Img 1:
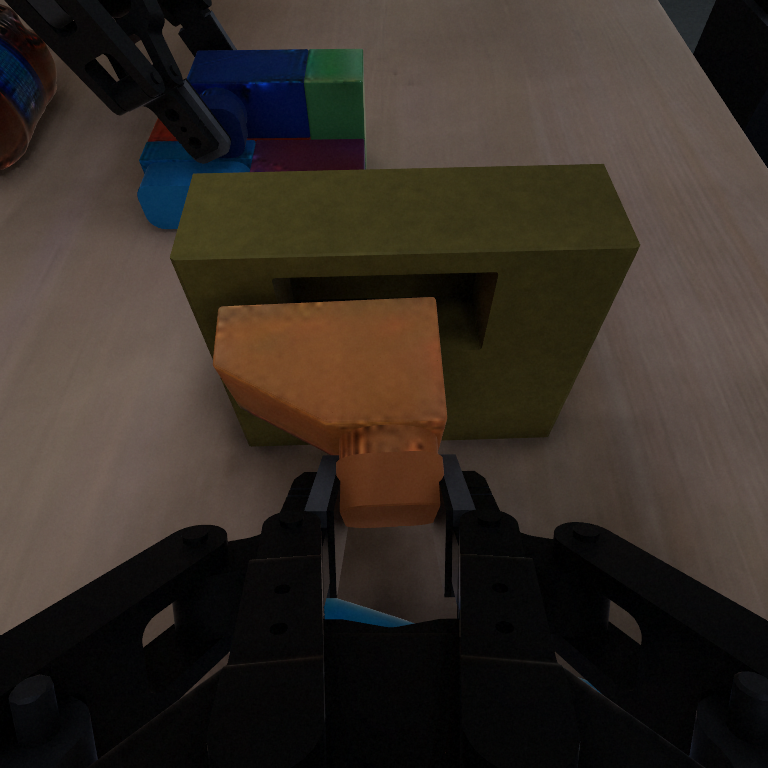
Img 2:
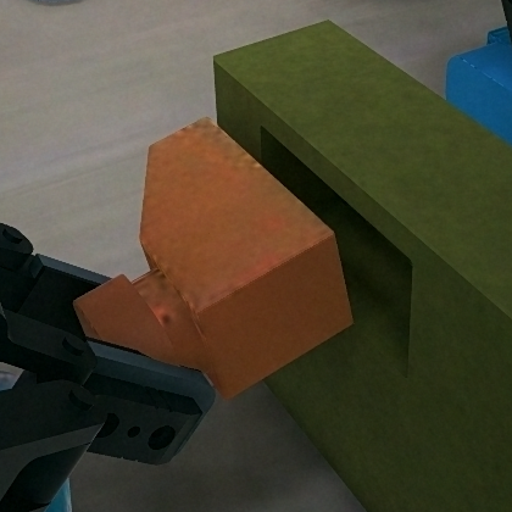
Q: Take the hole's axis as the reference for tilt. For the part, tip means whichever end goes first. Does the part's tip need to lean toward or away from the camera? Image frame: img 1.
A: It needs to lean away from the camera.

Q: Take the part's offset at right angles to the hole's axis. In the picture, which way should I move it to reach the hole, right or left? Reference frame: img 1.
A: right

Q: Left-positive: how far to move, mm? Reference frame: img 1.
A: -16 mm
